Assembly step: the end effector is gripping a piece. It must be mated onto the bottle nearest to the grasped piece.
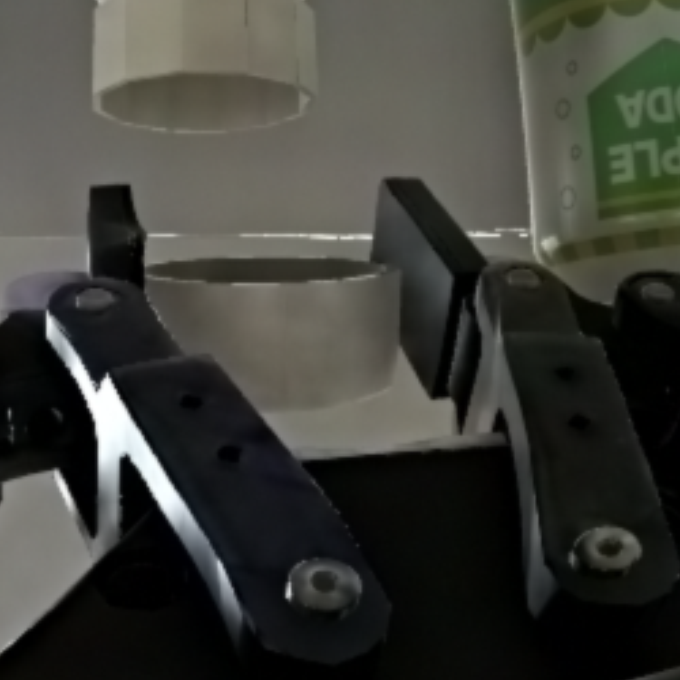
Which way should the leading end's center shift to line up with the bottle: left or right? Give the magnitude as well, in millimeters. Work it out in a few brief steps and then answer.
Leading end at (263, 268), bottle at (203, 105)
Gap along the axis ≈ 27.4 mm
Pushed straight on, it lands at (260, 103)
Its miss has a component of 57.1 px right
Scale that way ≈ 6.0 px/mm
Offset = 57.1 / 6.0 = 9.5 mm
Final answer: left, 9.5 mm
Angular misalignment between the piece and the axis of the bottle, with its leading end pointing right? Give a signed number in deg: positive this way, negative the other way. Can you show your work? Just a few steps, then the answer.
Leading end at (263, 268)
10 mm back along its center line: (262, 330)
If it were straight, that would be at (263, 330)
The difference has a component of 0.0 px left
At about 6.24 px/mm, that's 0.0 / 6.24 = 0.0 mm
Its rear end leans asin(0.0 / 10) = 0° that way
Final answer: 0
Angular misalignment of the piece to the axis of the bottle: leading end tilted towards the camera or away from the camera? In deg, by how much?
towards, 12°
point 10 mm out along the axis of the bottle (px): (204, 164)
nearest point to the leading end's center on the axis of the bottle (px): (203, 269)
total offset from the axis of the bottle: 9.6 mm
